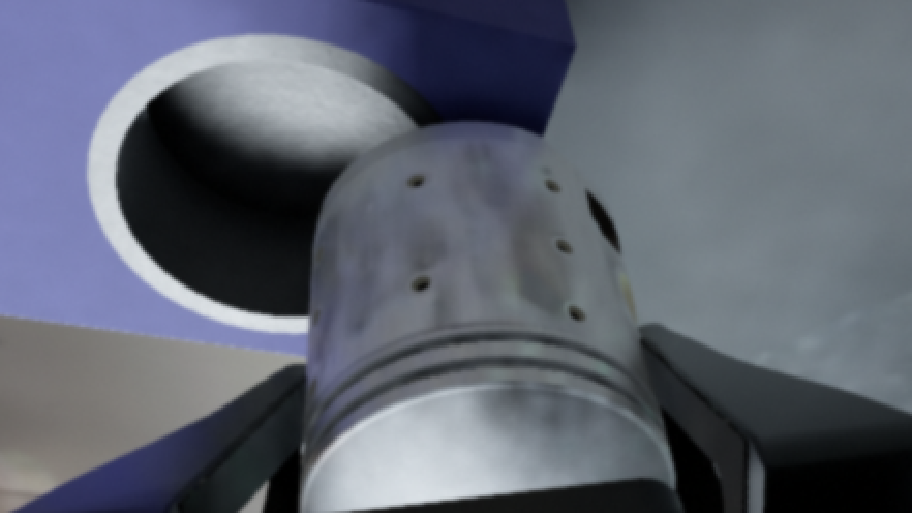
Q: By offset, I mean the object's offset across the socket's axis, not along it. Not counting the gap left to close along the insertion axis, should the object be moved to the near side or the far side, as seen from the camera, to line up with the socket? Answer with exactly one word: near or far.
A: near
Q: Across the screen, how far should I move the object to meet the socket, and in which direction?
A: 31.5 mm to the left
